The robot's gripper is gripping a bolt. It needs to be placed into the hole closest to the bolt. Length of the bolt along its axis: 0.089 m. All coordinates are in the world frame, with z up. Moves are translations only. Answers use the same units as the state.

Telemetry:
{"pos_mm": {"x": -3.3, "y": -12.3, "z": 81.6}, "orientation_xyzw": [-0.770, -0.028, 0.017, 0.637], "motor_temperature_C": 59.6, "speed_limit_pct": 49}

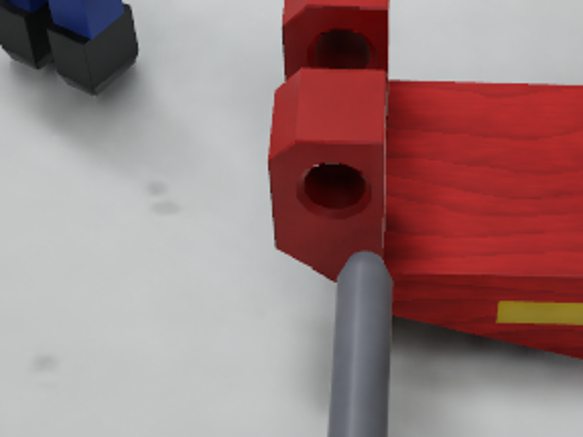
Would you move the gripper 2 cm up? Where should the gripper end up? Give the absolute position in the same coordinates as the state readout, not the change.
{"x": -3.3, "y": -12.3, "z": 101.6}
